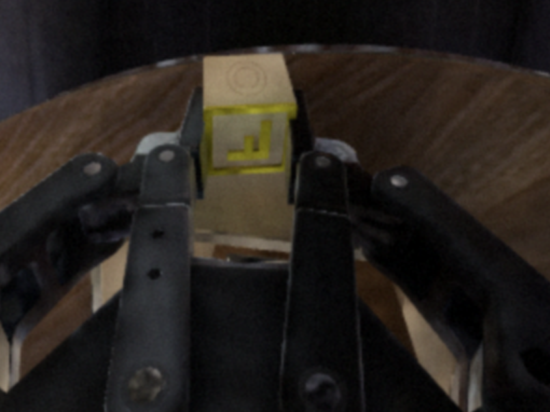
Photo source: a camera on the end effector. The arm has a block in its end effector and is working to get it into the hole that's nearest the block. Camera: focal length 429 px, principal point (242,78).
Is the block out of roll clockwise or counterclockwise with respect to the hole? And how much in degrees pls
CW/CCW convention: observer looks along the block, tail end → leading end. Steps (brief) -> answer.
Across its leading end, its midline runs from (204,144) to (282,140)
Matched to the hole, that would run from (205,139) to (283,146)
So it's rolled about 12° counterclockwise
=> 12° counterclockwise

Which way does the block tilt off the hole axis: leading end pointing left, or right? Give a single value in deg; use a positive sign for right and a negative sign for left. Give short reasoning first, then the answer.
Leading end at (243,142)
20 mm back along its center line: (244,99)
If it were straight, that would be at (245,90)
The difference has a component of 0.4 px left
At about 2.84 px/mm, that's 0.4 / 2.84 = 0.1 mm
Its tail end leans asin(0.1 / 20) = 0° that way
=> 0

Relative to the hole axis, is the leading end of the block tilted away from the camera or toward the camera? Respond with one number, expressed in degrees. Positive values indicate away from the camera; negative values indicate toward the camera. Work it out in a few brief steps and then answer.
If it were straight, the block would be seen about 70° from end-on
It's seen about 47° from end-on
Its tail end leans 70 - 47 = 23° toward the camera, so its leading end points away from the camera
=> 23

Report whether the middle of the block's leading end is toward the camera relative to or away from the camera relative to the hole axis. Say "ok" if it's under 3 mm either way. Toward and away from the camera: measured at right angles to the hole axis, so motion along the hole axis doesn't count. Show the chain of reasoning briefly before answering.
Leading end at (243,142), hole at (263,285)
Gap along the axis ≈ 55.8 mm
Pushed straight in, it lands at (239,276)
Its miss has a component of 7.4 px away from the camera
Scale that way ≈ 1.69 px/mm
Offset = 7.4 / 1.69 = 4.4 mm
=> away

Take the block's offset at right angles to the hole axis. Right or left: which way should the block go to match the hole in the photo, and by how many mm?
Right, 9.6 mm

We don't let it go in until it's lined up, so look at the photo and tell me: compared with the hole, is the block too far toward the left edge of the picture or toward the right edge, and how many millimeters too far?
Toward the left edge, 9.6 mm
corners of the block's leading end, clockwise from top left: (204,117), (276,114), (289,172), (204,176)
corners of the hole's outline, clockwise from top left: (229,254), (305,263), (306,324), (213,312)
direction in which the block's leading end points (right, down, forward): [0.00, 0.82, 0.57]
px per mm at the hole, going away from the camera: 1.7
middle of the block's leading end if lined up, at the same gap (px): (270,148)
